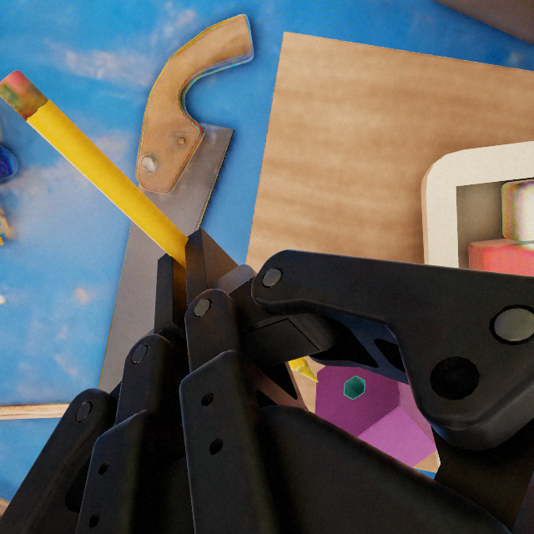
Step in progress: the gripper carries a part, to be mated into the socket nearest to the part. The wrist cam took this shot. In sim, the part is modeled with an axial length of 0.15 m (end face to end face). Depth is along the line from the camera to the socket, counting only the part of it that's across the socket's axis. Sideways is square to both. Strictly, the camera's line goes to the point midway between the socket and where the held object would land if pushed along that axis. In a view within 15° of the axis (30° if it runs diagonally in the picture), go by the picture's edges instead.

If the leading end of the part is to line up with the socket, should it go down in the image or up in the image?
up
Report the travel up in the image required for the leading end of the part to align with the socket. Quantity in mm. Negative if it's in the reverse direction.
9.4
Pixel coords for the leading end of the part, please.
(318, 382)
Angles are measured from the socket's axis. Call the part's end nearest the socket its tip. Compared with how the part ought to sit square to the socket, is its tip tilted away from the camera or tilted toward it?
Toward it
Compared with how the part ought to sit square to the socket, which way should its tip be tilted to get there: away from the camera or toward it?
Away from the camera
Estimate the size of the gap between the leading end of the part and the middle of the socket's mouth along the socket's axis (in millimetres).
15.8 mm
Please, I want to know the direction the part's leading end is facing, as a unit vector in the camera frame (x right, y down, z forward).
[0.57, 0.63, 0.53]
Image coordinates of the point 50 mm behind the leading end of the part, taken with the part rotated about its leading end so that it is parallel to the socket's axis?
(250, 319)
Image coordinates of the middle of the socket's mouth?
(354, 387)
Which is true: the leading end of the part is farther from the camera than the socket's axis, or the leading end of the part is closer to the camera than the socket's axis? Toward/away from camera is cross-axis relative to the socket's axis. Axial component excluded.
farther
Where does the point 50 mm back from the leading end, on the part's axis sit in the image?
(249, 315)
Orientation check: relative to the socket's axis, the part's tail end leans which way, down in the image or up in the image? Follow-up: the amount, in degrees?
up, 1°
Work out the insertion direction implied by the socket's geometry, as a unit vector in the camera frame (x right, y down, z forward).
[0.56, 0.61, 0.56]
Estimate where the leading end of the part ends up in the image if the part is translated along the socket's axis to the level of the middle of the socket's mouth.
(335, 398)
